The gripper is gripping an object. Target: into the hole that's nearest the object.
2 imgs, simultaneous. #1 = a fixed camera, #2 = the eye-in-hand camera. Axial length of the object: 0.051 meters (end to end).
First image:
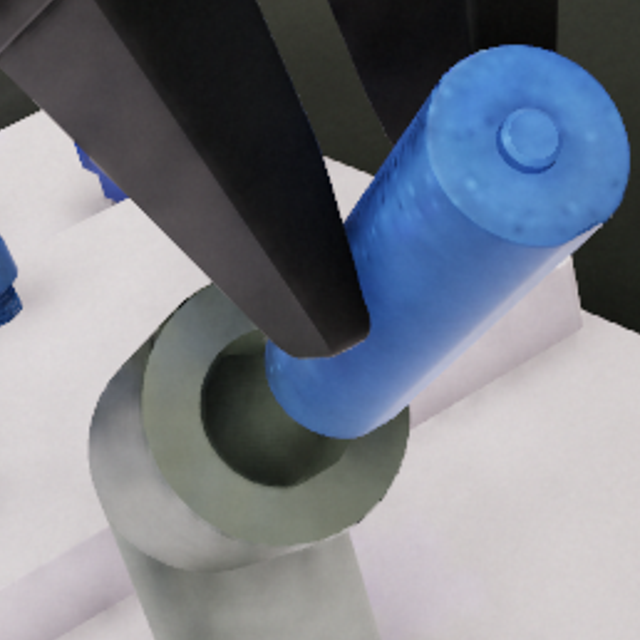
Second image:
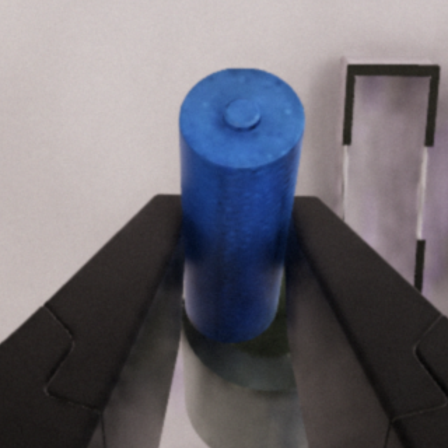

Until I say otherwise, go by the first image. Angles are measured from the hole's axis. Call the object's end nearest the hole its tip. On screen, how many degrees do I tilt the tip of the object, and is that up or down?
5°, up
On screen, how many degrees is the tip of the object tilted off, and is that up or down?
5°, down
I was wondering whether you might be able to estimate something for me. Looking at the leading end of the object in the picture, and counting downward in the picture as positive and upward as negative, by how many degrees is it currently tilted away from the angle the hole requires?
+5°
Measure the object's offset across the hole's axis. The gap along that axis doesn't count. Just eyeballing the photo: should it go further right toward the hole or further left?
It should go further left.
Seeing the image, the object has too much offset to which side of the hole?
The right
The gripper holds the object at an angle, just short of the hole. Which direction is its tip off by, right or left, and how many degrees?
Right, 3 degrees
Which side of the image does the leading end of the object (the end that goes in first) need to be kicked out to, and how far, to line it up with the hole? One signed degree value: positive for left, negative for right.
3°
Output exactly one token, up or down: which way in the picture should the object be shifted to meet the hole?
down
